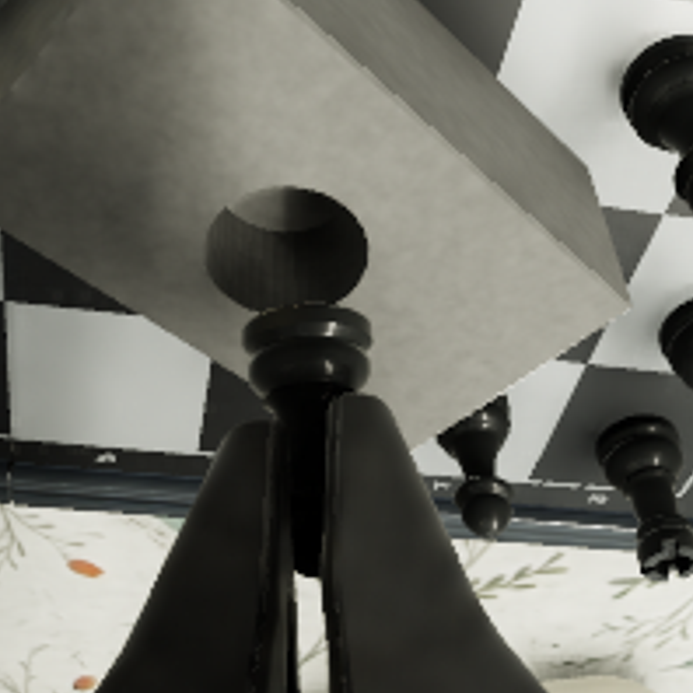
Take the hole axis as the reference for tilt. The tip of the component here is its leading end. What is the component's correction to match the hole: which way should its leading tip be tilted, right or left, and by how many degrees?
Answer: Right, 1.7 degrees
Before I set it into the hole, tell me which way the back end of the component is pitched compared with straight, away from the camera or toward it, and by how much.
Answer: Away from the camera by 26.2°
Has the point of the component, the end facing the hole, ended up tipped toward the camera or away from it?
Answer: Toward the camera
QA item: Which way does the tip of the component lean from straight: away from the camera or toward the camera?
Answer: The tip leans 26.2° toward the camera.
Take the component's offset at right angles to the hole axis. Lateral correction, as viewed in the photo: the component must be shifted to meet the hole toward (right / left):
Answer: Left
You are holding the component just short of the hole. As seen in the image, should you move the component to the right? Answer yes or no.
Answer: No
